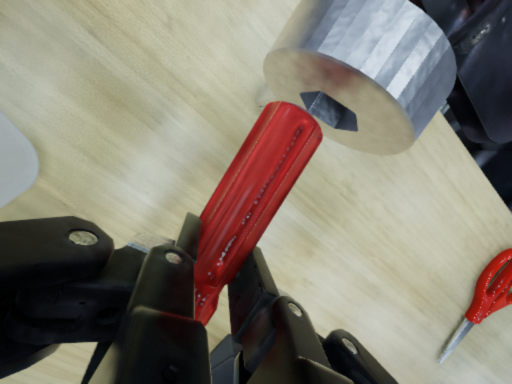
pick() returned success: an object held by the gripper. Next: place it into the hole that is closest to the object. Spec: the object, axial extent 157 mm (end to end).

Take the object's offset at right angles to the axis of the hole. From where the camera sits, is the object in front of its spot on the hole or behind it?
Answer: in front
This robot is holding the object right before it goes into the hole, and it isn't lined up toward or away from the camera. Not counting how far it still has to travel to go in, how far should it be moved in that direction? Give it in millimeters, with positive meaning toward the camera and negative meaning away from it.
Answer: -2.7 mm
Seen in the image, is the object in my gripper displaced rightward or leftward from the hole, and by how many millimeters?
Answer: Leftward, 10.2 mm
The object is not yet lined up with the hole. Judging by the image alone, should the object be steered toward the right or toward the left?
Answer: Toward the right
